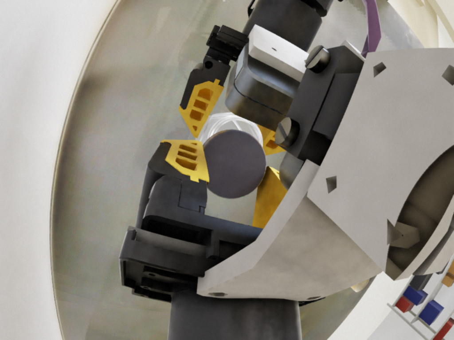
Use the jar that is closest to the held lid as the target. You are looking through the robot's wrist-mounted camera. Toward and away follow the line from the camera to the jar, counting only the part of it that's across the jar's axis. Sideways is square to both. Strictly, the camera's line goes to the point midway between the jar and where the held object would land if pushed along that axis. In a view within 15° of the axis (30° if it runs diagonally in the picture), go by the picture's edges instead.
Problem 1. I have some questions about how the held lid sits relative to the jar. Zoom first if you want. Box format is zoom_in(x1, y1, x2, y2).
zoom_in(150, 70, 320, 240)
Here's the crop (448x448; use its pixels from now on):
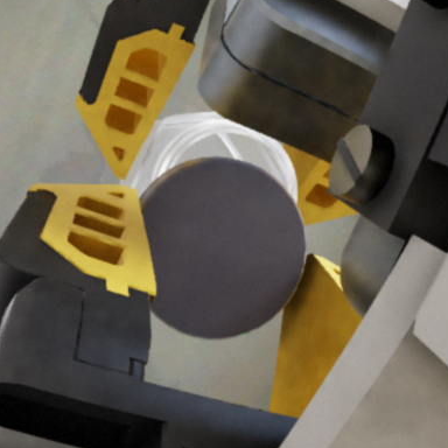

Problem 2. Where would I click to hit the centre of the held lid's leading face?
[214, 247]

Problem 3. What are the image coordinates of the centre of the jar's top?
[229, 194]

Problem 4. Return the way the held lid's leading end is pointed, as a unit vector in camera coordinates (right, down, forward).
[-0.23, -0.17, 0.96]

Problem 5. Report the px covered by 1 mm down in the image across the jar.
3.4

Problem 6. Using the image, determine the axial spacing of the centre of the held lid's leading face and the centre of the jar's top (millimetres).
9.7

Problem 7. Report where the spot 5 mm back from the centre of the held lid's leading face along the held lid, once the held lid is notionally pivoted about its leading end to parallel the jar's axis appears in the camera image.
[218, 250]

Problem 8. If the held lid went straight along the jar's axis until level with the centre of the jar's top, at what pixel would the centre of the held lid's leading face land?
[206, 240]

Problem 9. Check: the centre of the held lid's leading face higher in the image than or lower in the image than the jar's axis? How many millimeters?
15.1 mm lower

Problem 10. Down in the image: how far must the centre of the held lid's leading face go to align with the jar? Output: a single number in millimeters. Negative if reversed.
-15.1

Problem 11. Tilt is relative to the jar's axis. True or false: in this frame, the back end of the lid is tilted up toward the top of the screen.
True

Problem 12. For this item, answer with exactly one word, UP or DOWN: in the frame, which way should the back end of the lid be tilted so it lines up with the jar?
DOWN
